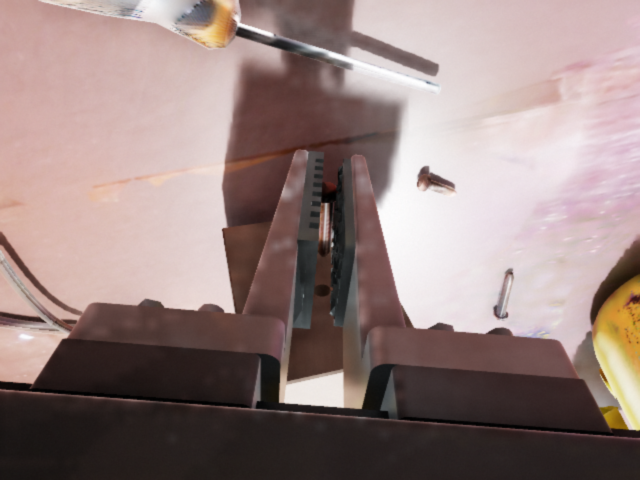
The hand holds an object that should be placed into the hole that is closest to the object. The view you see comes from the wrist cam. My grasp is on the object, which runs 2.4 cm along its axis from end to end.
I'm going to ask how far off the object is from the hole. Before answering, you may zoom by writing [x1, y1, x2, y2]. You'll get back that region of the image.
[250, 160, 420, 330]
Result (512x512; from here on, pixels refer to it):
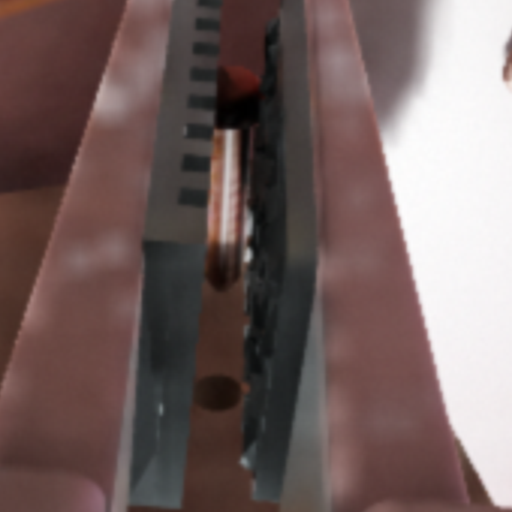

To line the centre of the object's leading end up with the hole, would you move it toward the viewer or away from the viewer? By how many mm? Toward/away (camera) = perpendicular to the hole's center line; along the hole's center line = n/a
toward, 2 mm

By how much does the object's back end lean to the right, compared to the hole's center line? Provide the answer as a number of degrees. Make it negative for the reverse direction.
0

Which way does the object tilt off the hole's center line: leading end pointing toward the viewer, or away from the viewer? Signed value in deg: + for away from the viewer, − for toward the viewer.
1

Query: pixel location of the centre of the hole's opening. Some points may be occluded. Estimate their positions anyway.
x=217, y=392

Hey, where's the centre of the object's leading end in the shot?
x=222, y=285

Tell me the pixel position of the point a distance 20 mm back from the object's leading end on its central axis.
x=228, y=119

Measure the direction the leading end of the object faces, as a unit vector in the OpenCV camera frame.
[-0.02, 0.76, 0.65]

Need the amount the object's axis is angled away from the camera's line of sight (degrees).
47°

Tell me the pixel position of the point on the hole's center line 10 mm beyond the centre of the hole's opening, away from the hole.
x=220, y=322

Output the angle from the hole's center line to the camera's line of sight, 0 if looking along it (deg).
44°

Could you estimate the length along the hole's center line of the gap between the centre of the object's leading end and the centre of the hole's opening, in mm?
13 mm

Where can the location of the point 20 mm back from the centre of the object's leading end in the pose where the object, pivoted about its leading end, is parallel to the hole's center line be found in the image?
x=229, y=117

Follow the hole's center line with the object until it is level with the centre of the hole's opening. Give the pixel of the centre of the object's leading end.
x=217, y=379

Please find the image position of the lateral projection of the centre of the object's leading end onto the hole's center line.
x=221, y=297
